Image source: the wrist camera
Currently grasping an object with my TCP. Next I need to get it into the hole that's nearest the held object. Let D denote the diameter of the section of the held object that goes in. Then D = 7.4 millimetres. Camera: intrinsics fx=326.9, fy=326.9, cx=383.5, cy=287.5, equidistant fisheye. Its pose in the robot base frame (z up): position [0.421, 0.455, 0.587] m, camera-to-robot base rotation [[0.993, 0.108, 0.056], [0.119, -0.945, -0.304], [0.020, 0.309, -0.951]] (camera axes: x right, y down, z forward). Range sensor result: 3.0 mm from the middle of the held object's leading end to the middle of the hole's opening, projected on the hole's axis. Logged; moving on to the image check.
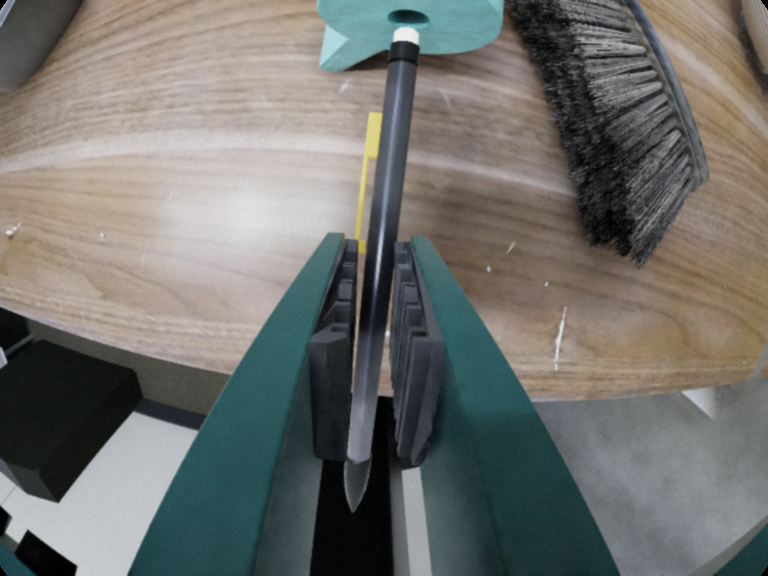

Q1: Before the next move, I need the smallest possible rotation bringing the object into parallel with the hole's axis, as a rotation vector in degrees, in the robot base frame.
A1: [3, 0, 0]
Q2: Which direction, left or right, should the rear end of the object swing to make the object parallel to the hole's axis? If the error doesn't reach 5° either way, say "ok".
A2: ok
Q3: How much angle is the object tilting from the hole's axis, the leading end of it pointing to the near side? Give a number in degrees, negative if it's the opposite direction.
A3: -3.4
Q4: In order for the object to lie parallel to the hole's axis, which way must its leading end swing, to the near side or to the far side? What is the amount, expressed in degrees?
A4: 3.4° to the near side
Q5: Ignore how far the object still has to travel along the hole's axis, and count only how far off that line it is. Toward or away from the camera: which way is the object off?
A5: Away from the camera
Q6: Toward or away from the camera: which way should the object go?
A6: Toward the camera
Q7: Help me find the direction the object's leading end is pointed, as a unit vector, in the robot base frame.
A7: [0.00, 1.00, -0.06]
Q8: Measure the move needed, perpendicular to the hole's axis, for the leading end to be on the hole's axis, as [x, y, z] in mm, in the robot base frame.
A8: [0.0, 0.0, 1.4]
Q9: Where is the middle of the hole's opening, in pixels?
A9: (408, 19)
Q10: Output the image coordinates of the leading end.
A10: (407, 31)
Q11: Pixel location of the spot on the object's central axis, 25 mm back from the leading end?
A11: (396, 119)
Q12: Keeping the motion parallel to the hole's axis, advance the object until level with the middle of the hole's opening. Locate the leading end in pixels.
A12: (408, 22)
